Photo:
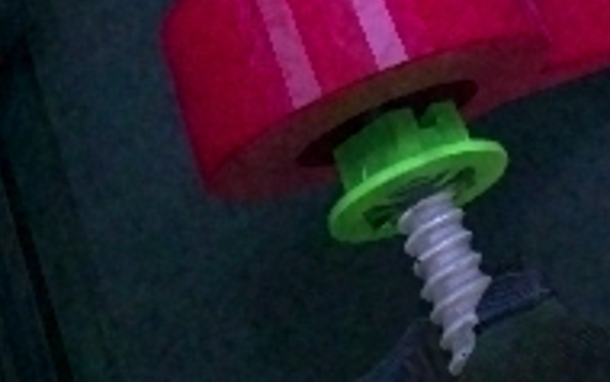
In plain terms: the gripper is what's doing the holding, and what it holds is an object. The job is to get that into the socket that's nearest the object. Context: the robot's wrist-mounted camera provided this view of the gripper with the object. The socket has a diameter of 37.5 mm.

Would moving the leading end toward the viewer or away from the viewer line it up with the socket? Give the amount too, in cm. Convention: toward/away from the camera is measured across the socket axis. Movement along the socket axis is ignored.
Can't tell exactly from this view: somewhere between 0.30 cm toward and 1.00 cm away. I'd look again from closer, or from another side.

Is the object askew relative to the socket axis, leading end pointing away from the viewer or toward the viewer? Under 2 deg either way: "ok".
away

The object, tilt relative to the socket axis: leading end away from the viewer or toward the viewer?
away

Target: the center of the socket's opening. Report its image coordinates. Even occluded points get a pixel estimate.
[390, 125]

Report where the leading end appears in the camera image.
[398, 136]

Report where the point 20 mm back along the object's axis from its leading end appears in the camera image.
[437, 236]

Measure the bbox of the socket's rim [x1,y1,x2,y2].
[296, 80, 479, 167]

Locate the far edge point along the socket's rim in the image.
[397, 142]

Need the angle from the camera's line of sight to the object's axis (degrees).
68

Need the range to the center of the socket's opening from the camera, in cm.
14.0 cm

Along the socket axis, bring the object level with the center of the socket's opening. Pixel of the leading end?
[392, 122]

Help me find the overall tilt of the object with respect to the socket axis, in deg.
10
